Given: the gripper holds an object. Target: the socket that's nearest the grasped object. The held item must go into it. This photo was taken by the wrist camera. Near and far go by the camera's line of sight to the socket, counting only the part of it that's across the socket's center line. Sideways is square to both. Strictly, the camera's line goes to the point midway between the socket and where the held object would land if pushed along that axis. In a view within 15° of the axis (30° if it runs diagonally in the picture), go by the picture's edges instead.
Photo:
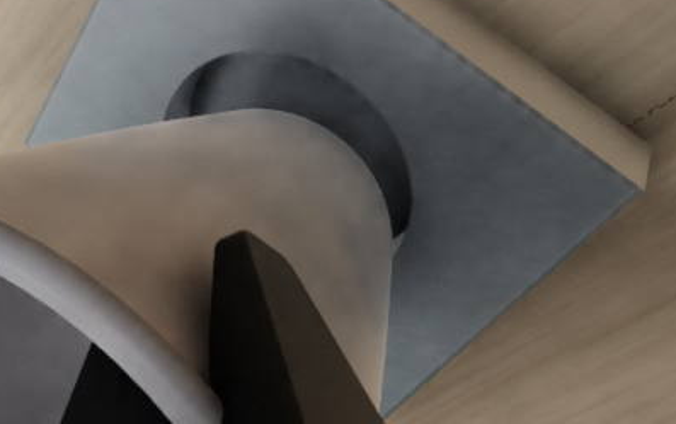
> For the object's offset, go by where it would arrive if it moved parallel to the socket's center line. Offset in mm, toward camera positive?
-6 mm
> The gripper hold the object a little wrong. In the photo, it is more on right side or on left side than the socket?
Right side
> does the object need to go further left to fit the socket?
yes
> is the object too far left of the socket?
no
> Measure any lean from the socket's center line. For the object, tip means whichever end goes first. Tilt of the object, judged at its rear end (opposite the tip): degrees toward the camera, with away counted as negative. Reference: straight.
9°
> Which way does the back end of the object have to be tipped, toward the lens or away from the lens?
Away from the lens
